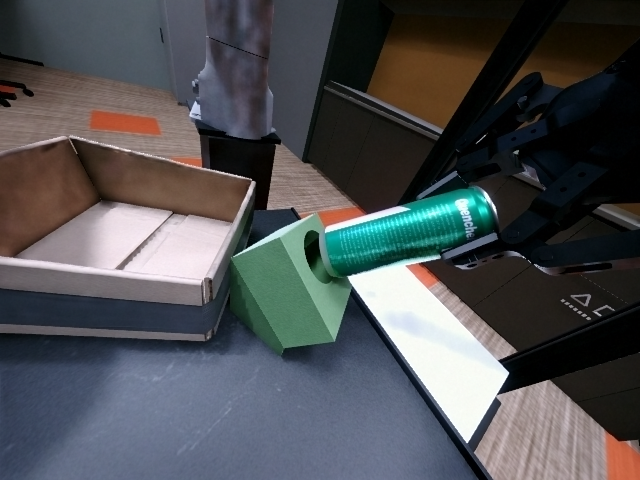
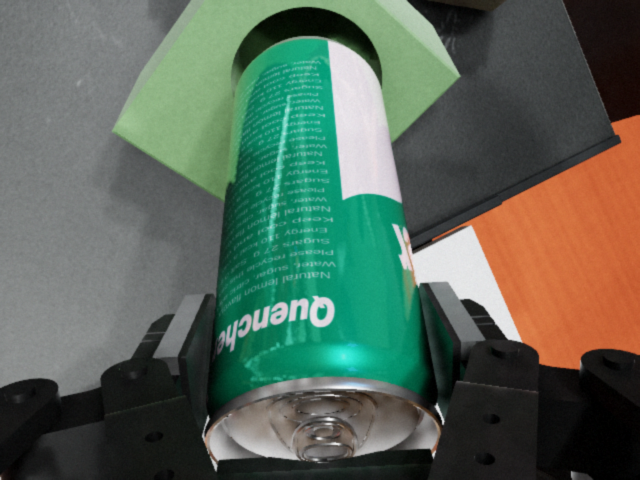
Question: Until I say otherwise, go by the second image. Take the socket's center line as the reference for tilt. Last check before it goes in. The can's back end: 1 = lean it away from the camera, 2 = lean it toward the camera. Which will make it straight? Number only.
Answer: 2
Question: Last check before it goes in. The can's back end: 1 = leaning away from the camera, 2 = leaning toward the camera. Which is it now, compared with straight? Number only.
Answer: 1
